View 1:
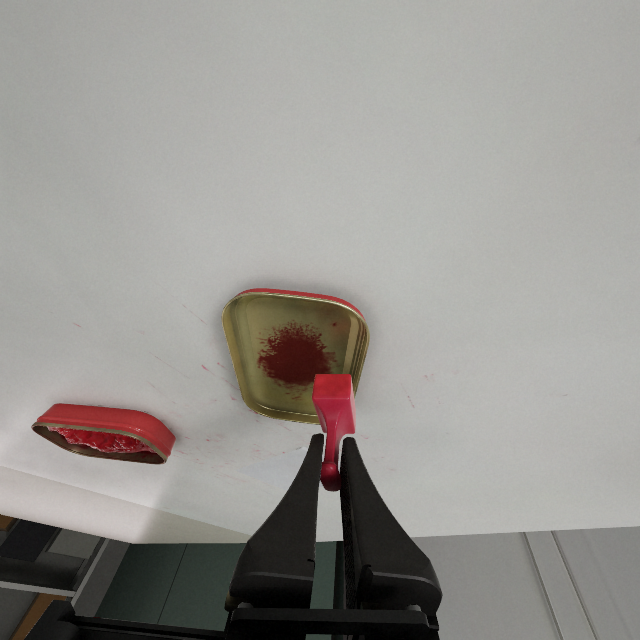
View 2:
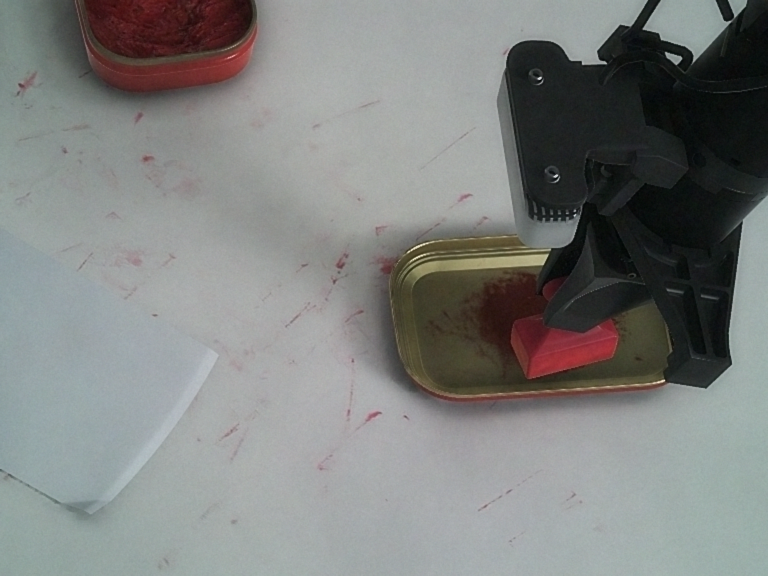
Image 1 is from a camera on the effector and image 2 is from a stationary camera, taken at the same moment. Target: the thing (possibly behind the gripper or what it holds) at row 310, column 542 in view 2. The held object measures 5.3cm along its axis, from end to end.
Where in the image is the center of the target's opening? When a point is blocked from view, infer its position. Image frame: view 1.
(295, 375)

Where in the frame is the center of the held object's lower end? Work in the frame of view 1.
(336, 392)

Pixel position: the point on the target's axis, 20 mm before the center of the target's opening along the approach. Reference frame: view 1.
(289, 402)

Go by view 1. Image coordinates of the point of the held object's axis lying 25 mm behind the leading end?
(333, 431)

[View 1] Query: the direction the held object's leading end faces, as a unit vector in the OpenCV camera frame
[0.11, -0.68, 0.73]

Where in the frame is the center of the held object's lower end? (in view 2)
(561, 349)

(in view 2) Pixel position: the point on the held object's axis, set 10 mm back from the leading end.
(564, 336)

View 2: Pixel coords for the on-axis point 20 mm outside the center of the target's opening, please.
(548, 284)

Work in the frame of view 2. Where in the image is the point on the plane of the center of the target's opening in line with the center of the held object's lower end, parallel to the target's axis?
(558, 363)

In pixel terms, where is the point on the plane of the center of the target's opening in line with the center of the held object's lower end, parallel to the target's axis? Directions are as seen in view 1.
(338, 378)

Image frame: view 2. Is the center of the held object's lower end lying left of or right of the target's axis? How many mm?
11.9 mm right

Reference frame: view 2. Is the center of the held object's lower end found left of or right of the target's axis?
right

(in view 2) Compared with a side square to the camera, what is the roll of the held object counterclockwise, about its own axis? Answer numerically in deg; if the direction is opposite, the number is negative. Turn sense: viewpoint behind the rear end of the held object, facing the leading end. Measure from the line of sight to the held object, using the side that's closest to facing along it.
32

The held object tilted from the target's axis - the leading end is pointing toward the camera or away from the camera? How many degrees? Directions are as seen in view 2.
0 degrees

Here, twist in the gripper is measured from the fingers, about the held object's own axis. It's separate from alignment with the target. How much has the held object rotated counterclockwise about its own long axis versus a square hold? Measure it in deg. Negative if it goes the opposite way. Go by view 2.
12

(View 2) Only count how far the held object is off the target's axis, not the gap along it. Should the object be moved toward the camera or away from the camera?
away from the camera

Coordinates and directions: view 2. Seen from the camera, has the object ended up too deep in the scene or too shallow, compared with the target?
Too shallow

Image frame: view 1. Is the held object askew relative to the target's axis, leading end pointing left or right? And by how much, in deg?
0 degrees
